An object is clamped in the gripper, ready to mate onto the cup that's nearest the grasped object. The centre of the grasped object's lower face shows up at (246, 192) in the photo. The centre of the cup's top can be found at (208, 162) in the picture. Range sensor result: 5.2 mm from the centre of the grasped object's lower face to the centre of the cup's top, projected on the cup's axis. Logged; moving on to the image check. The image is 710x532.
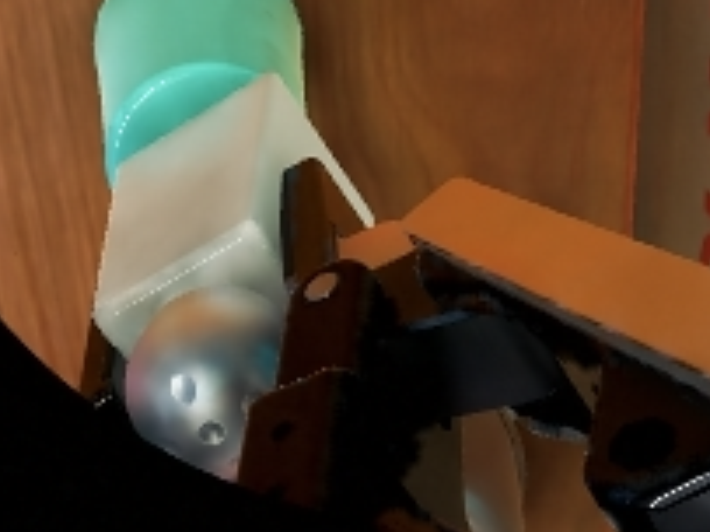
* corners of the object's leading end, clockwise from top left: (114, 164), (273, 66), (376, 219), (220, 307)
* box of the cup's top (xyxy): [107, 66, 308, 251]
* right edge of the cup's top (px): (309, 150)
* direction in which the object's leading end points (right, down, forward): [0.06, -0.41, 0.91]
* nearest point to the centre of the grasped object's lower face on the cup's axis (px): (209, 173)
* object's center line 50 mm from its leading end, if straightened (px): (267, 337)
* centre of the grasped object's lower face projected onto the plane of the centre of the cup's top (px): (244, 180)
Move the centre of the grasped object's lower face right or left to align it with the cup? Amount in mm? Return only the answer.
left, 6.4 mm
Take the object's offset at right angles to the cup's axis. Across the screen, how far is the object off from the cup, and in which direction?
6.4 mm to the right
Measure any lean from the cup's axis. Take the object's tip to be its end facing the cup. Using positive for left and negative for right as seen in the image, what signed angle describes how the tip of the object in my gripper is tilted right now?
-7°
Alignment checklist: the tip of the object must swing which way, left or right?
left
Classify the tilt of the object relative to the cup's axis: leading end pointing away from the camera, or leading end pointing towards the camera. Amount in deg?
away, 3°
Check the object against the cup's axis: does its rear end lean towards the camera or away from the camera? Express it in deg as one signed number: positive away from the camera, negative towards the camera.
-3
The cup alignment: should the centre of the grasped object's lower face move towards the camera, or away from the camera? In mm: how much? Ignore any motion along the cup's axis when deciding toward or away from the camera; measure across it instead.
towards, 4.6 mm
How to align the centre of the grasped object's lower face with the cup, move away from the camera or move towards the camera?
towards
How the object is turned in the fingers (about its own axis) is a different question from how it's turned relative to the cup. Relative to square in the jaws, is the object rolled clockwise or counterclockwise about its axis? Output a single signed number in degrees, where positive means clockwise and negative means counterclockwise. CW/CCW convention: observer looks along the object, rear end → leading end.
-1
